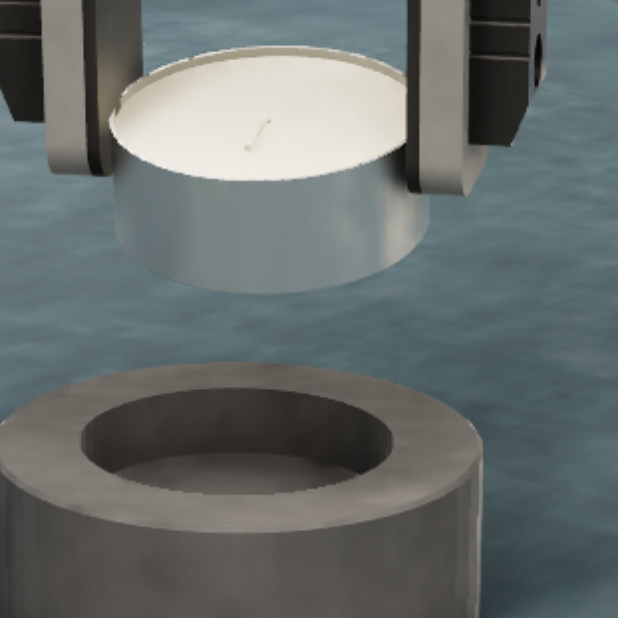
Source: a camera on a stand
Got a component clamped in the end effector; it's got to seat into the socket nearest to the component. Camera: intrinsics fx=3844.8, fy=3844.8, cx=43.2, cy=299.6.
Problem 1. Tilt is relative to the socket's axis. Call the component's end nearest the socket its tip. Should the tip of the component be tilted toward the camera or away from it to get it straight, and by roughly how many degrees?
Toward the camera, 10°
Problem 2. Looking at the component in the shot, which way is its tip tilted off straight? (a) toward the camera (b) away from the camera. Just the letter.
b
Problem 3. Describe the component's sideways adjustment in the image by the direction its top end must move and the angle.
Right, 2°
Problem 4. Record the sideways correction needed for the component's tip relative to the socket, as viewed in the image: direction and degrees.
Left, 2°
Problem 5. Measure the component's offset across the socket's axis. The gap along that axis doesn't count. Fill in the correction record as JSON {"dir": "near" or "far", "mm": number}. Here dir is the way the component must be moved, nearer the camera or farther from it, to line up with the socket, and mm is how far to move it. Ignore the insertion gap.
{"dir": "far", "mm": 11}
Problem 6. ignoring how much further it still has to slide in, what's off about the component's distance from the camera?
it's too close
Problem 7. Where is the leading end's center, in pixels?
(272, 223)
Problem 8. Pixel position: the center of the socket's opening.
(236, 439)
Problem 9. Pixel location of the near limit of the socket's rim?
(235, 495)
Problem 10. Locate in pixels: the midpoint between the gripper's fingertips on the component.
(270, 117)
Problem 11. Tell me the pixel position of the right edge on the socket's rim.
(394, 440)
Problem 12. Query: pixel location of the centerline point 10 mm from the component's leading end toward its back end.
(269, 148)
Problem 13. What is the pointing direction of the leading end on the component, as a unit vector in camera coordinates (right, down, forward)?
[0.06, 0.88, 0.46]
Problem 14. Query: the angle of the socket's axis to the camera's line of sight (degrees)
70
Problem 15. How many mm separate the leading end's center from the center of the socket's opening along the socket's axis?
32 mm
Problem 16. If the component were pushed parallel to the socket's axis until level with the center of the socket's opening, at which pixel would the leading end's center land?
(271, 469)
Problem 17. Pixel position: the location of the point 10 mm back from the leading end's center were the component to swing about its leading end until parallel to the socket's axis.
(272, 143)
